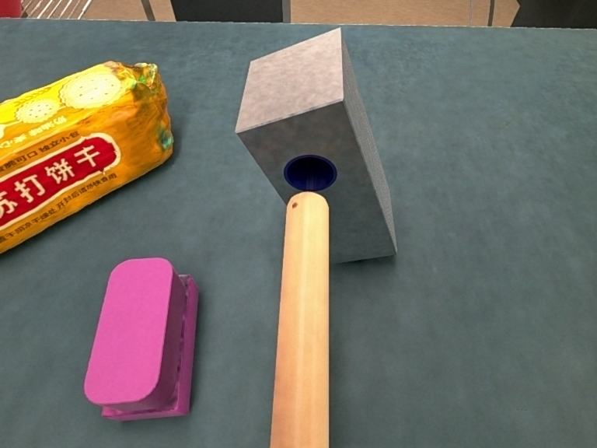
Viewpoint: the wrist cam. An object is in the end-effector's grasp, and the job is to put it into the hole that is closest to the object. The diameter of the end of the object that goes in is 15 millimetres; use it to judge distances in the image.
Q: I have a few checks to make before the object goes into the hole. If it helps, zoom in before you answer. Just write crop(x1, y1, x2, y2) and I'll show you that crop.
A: crop(210, 100, 460, 350)
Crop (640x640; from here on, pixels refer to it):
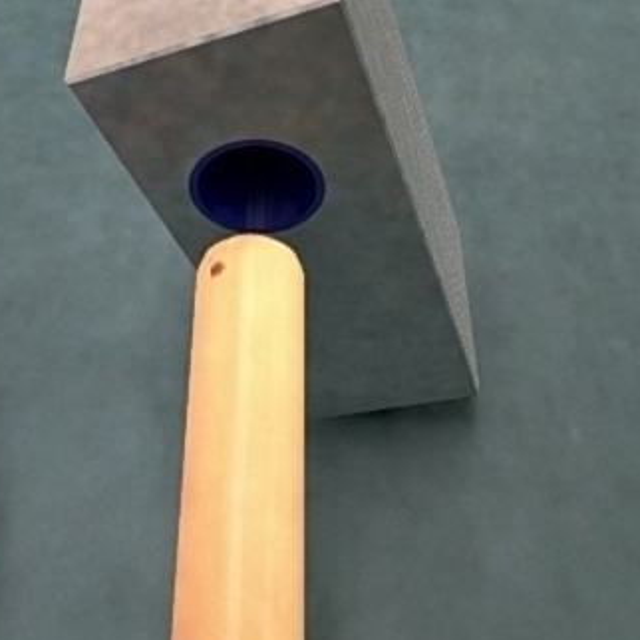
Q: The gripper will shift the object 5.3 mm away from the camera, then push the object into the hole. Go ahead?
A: Not yet. Swing the object's back end 5° towards the camera, pivoting on its leading end. Then make that move, and push it straight in.
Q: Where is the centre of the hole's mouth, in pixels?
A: x=256, y=189
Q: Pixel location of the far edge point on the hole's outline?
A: x=255, y=228
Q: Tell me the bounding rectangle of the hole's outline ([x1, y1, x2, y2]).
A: [197, 145, 316, 228]
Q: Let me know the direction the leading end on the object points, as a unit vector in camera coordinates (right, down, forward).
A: [0.04, -0.87, 0.49]
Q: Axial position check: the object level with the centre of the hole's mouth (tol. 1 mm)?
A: No
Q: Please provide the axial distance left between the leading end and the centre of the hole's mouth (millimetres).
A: 16.2 mm
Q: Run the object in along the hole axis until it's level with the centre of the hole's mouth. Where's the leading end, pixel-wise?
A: x=254, y=165
